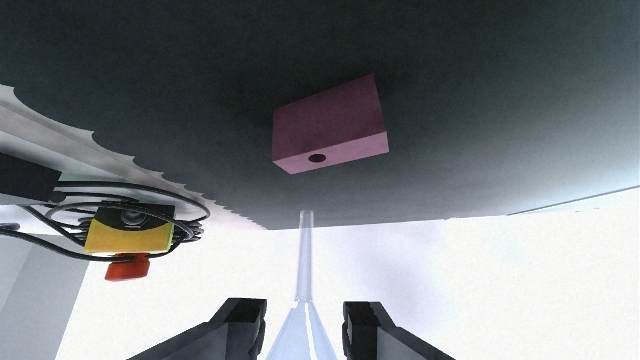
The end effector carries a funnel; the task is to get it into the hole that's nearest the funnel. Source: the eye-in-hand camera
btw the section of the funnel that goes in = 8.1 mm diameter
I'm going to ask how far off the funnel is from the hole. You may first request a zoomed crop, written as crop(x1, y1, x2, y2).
crop(220, 110, 410, 300)
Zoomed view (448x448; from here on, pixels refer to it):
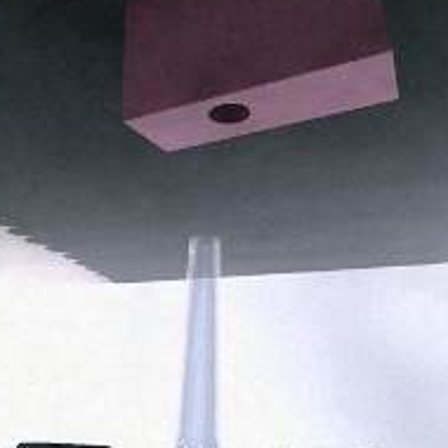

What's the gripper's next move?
Tilt the funnel's tail end 3.4° right and 9.8° farther from the camera, pivoting on its leading end. Shift the funnel 6.8 mm right and 5.1 mm farther from the camera. Then slide it straight in.

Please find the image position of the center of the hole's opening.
(229, 114)

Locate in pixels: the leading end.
(204, 240)

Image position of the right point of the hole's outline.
(250, 113)

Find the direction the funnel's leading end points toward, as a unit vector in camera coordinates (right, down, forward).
[0.00, -0.85, 0.53]

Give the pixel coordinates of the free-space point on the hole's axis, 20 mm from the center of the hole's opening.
(234, 192)

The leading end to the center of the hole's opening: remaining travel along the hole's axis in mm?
31.7 mm

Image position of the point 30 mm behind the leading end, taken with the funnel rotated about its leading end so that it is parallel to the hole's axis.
(210, 404)

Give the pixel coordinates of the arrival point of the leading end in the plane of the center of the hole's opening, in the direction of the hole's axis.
(200, 105)
